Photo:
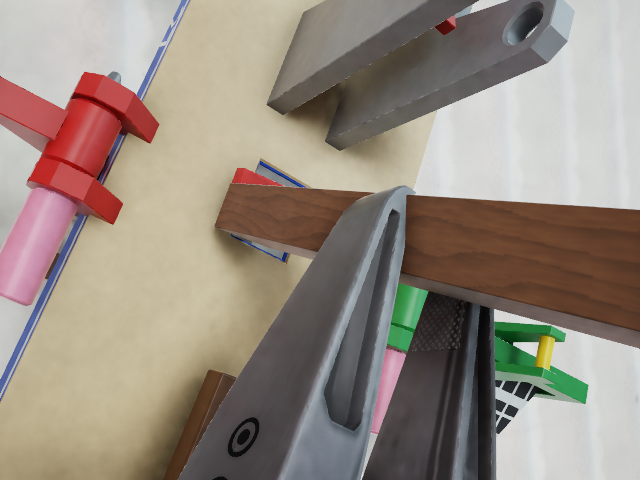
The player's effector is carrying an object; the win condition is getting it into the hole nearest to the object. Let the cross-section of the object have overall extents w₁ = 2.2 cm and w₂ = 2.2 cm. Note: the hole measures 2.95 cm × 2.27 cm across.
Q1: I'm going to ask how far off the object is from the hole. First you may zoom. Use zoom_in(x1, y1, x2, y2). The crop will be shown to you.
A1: zoom_in(110, 20, 400, 310)
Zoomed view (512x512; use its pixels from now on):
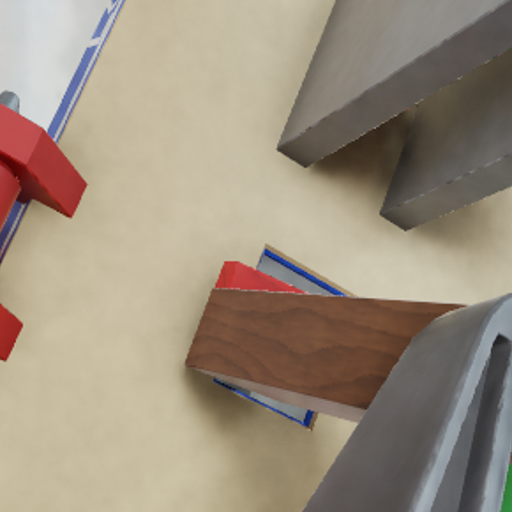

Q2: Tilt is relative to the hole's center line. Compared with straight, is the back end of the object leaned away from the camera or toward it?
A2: Toward the camera

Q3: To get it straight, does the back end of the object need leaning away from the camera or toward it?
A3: Away from the camera

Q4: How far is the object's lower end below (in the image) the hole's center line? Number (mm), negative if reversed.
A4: -3.6

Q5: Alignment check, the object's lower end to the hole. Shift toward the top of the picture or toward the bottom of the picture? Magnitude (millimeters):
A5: 3.6 mm down

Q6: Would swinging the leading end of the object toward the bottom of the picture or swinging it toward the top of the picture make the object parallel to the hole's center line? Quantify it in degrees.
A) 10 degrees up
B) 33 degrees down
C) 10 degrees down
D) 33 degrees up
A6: C

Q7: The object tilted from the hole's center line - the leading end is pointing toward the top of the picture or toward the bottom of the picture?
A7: up

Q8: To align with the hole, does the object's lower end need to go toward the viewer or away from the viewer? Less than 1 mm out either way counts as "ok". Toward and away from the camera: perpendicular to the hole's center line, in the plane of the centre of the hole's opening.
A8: away

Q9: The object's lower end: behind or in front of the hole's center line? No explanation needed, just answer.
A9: in front

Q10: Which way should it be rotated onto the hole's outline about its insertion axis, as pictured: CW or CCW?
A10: CW

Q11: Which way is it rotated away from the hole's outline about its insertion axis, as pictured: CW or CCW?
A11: CCW

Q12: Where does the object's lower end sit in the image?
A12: (248, 330)

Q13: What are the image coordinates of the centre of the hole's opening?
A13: (288, 337)

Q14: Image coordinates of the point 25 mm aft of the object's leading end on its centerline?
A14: (305, 338)

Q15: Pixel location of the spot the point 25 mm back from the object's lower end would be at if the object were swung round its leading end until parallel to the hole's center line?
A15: (310, 312)

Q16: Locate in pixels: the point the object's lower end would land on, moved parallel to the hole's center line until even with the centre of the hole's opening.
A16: (235, 334)
